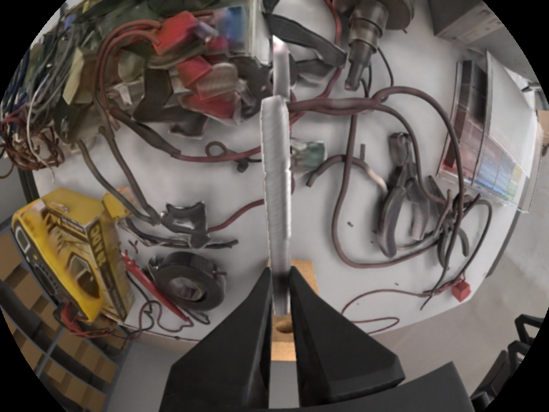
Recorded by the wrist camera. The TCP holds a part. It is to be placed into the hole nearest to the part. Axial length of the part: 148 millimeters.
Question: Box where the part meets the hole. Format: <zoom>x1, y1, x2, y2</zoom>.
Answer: <zoom>250, 250, 350, 350</zoom>
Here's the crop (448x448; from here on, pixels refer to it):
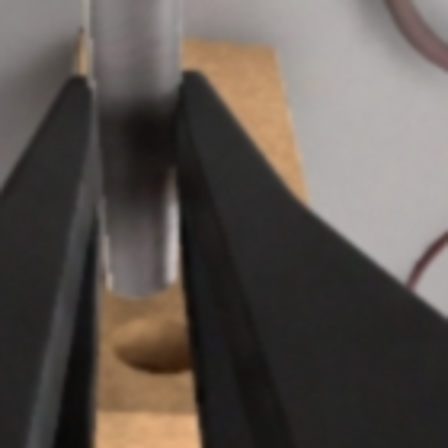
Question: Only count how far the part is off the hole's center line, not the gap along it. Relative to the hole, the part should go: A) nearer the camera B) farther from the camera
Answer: A
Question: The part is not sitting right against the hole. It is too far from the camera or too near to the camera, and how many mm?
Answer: Too far from the camera, by 7.4 mm.
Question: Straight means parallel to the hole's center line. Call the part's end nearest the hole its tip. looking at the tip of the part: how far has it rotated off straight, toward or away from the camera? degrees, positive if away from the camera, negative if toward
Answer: +8°
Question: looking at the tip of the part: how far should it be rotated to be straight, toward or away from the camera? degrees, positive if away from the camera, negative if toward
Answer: -8°
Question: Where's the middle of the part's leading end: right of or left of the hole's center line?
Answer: left
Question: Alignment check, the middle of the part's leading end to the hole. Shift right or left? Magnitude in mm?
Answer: right, 5.9 mm
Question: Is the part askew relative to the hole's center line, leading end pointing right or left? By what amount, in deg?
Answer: right, 9°
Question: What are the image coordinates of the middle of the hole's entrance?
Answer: (159, 346)
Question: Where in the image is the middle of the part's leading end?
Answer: (139, 287)
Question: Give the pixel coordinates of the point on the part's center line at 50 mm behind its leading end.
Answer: (132, 70)
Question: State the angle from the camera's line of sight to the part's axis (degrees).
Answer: 29°
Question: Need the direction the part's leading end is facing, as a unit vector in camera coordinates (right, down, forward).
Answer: [0.04, 0.86, 0.51]
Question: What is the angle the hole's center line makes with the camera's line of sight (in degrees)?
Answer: 32°
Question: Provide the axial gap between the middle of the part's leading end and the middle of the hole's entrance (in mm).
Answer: 2.7 mm
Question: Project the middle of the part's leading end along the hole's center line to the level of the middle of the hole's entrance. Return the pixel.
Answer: (136, 296)
